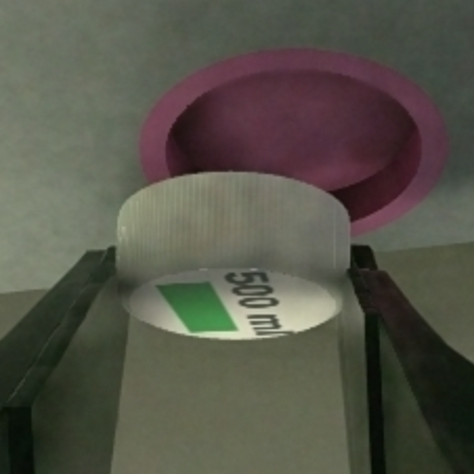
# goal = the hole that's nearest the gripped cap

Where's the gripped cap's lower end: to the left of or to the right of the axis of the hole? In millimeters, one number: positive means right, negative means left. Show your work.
Leading end at [234, 224], hole at [293, 158]
Gap along the axis ≈ 10.1 mm
Pushed straight in, it lands at [235, 168]
Its miss has a component of 57.9 px left
Scale that way ≈ 6.81 px/mm
Offset = 57.9 / 6.81 = 8.5 mm
Answer: -8.5
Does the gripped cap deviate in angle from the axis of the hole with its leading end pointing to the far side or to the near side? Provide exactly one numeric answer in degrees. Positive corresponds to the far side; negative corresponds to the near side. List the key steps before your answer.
Leading end at [234, 224]
10 mm back along its center line: [232, 290]
If it were straight, that would be at [232, 284]
The difference has a component of 7.4 px to the far side
At about 3.87 px/mm, that's 7.4 / 3.87 = 1.9 mm
Its back end leans asin(1.9 / 10) = 11° that way, so its leading end points to the near side
Answer: -11
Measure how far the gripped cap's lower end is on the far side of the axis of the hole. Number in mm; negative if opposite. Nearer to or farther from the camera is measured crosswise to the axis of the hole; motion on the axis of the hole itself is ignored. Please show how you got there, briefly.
Leading end at [234, 224], hole at [293, 158]
Gap along the axis ≈ 10.1 mm
Pushed straight in, it lands at [235, 168]
Its miss has a component of 10.0 px to the far side
Scale that way ≈ 4.27 px/mm
Offset = 10.0 / 4.27 = 2.3 mm
Answer: 2.3
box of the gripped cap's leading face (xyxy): [117, 171, 349, 267]
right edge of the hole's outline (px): [421, 159]
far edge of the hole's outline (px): [290, 232]
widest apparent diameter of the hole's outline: 257 px
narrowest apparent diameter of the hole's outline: 162 px
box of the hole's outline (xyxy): [165, 69, 421, 232]
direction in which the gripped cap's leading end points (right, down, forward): [0.00, -0.90, 0.43]
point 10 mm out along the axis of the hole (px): [294, 214]
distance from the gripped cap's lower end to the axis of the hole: 8.8 mm
